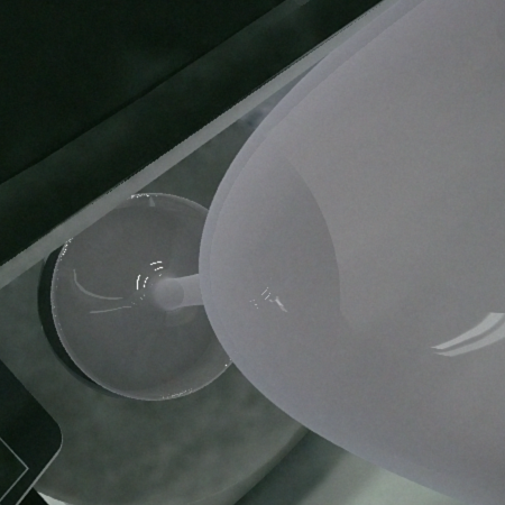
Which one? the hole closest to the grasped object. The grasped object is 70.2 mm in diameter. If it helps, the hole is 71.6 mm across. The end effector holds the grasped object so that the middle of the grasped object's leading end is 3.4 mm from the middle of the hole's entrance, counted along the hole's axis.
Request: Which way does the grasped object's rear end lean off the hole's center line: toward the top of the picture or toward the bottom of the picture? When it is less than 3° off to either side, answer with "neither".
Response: neither
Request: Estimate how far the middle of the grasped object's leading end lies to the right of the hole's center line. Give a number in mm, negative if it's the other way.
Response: 4
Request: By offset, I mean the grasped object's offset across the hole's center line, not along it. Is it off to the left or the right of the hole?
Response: right
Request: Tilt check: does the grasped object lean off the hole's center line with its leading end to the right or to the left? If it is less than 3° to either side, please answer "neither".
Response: Left
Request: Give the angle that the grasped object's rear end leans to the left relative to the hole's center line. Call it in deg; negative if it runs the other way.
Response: -4.1
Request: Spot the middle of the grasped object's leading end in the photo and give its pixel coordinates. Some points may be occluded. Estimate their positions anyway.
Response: (156, 296)
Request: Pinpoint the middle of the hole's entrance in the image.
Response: (144, 296)
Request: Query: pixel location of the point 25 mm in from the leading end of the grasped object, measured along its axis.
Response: (174, 293)
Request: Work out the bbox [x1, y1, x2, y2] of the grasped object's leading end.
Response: [51, 195, 251, 399]
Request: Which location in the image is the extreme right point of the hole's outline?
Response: (244, 297)
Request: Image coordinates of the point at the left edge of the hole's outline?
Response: (36, 296)
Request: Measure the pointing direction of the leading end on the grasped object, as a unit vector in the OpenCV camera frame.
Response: [-0.32, 0.05, 0.95]
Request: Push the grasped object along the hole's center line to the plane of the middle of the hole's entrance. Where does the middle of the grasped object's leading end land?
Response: (154, 296)
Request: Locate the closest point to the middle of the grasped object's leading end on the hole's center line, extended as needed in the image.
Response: (145, 296)
